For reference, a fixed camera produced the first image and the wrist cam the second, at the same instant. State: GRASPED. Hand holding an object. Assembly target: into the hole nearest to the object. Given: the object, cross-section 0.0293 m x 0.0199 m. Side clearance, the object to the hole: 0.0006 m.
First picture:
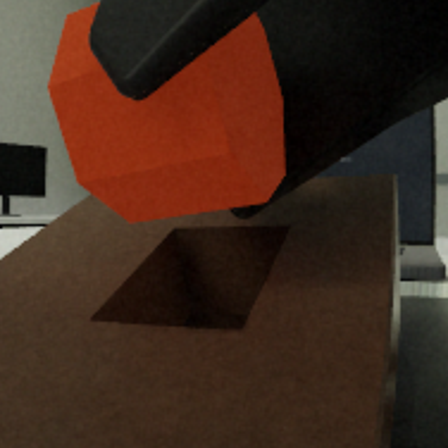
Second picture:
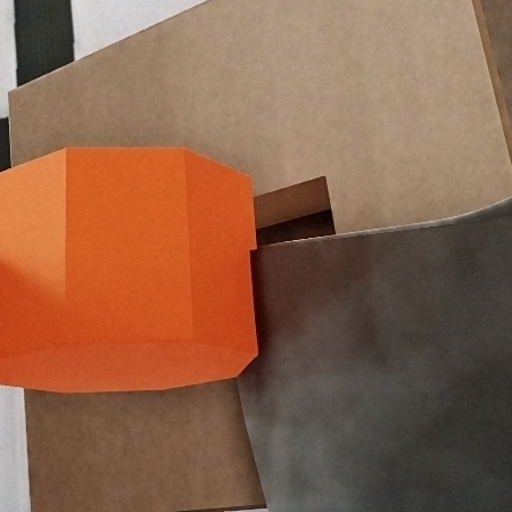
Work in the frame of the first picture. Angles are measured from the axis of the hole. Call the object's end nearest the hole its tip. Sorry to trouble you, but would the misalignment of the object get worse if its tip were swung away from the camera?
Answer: No
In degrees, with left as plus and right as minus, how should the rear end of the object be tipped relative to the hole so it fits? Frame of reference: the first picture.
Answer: -5.3°
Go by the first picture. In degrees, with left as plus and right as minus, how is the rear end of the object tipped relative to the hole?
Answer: +5.3°
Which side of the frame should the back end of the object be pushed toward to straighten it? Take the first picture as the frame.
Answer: Right
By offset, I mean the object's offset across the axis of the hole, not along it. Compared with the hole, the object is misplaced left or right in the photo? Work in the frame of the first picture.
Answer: Right
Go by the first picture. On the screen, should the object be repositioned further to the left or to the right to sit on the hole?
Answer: It should be repositioned further to the left.
